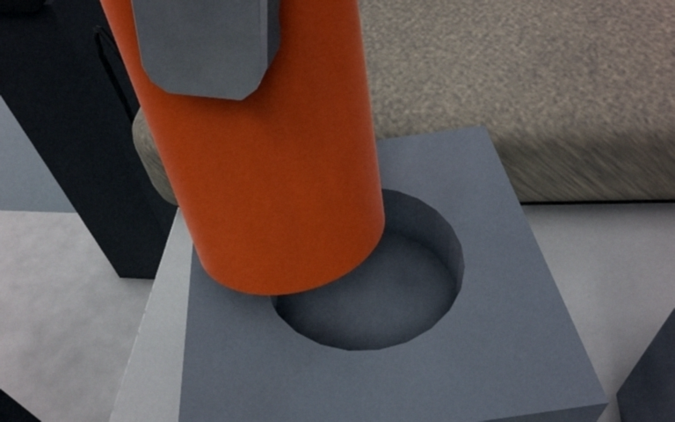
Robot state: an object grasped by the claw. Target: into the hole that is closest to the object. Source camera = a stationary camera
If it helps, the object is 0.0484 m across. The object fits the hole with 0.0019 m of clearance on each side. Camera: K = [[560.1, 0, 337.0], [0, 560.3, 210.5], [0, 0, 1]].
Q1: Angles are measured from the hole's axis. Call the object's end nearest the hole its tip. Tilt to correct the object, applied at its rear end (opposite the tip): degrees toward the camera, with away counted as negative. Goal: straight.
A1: 13°
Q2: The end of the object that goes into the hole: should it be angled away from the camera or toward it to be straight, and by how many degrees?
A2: Away from the camera, 13°
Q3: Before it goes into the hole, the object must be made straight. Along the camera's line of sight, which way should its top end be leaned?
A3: Toward the camera
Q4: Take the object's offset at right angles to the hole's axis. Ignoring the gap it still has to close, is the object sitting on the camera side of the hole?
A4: No
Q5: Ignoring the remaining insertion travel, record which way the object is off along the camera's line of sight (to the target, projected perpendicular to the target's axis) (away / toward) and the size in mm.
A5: Away, 7 mm
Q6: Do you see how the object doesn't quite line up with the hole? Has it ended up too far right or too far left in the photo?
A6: It's ended up too far left.
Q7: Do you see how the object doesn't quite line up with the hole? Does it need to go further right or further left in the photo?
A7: It needs to go further right.
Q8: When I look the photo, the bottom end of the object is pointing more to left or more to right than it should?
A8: right
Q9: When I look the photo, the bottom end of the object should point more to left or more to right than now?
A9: left
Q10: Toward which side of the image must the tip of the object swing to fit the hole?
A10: Left
